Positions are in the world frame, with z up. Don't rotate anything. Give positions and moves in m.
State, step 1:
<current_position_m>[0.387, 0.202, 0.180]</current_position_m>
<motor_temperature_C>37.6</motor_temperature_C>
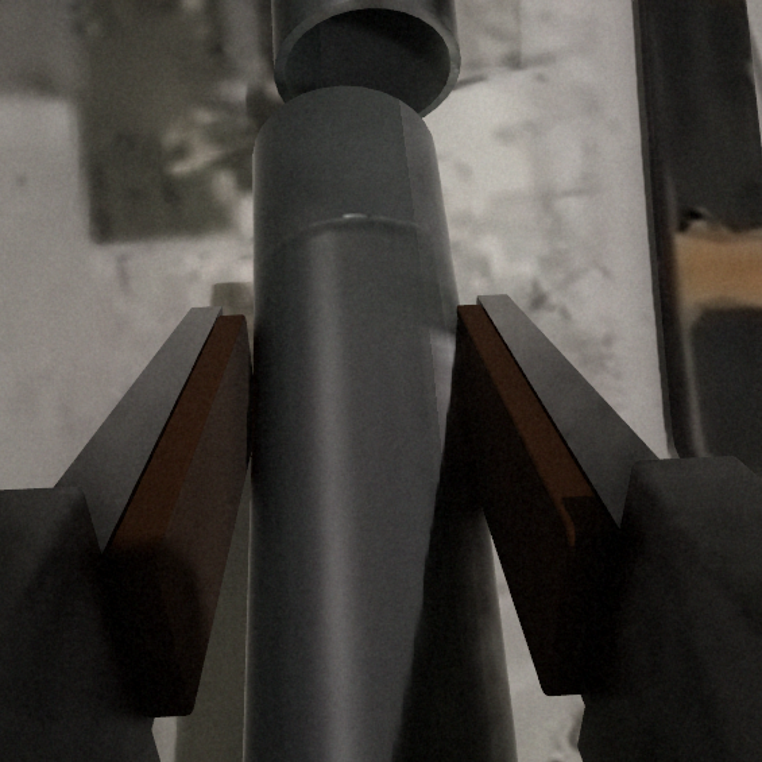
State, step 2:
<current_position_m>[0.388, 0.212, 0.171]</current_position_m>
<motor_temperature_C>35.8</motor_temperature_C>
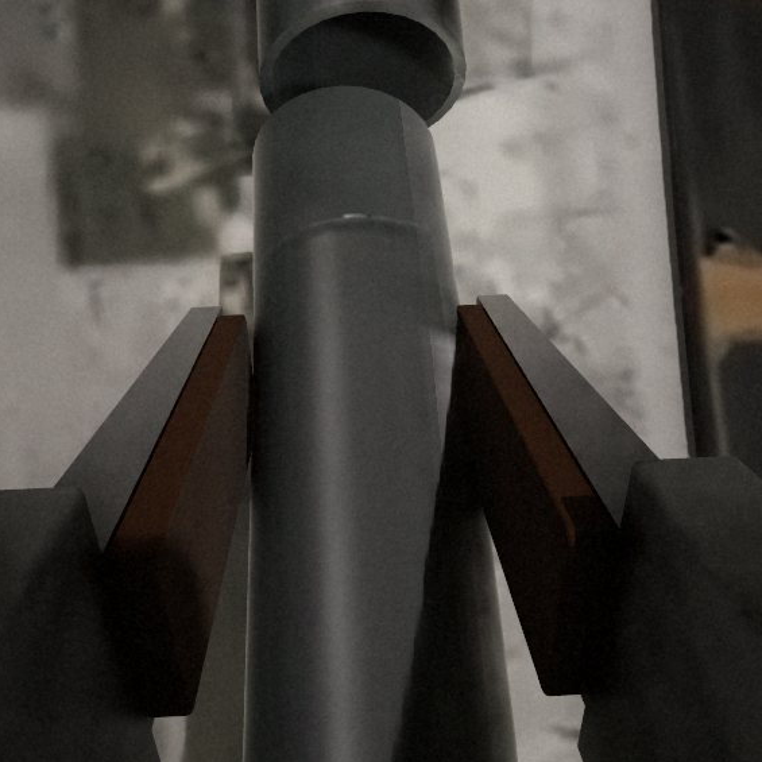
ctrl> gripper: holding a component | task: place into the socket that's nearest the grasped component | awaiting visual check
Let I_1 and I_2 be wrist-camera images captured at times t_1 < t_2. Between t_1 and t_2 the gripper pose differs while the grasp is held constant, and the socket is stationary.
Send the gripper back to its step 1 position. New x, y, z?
[0.387, 0.202, 0.180]

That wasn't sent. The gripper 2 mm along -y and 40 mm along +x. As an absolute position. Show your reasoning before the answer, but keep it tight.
Now at [0.388, 0.212, 0.171]
Move by [0.040, -0.002, 0.000]
x: 0.388 + 0.040 = 0.428
y: 0.212 - 0.002 = 0.210
z: 0.171 + 0.000 = 0.171
So: [0.428, 0.210, 0.171]
